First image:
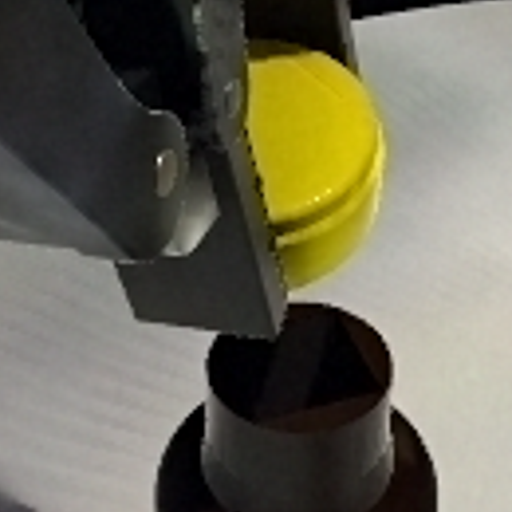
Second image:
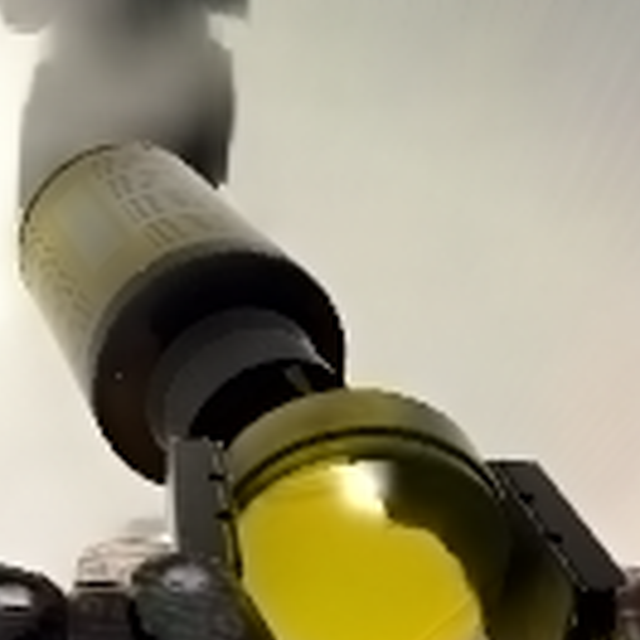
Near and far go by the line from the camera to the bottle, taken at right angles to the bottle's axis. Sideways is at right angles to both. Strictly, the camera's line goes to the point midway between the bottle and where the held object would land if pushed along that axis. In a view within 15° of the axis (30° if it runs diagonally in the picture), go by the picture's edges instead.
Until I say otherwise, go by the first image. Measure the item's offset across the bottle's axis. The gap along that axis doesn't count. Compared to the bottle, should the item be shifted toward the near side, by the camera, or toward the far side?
Toward the far side, 1.3 mm.

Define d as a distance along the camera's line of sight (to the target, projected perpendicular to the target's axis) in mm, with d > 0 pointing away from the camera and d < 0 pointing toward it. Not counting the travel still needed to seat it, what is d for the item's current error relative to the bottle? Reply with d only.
-1.3

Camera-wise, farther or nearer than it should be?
Nearer

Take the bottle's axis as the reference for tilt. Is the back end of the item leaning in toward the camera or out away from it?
toward

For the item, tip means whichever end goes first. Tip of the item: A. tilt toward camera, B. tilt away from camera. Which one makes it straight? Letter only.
A

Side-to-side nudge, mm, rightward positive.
8.3 mm

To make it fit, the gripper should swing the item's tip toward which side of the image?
Left
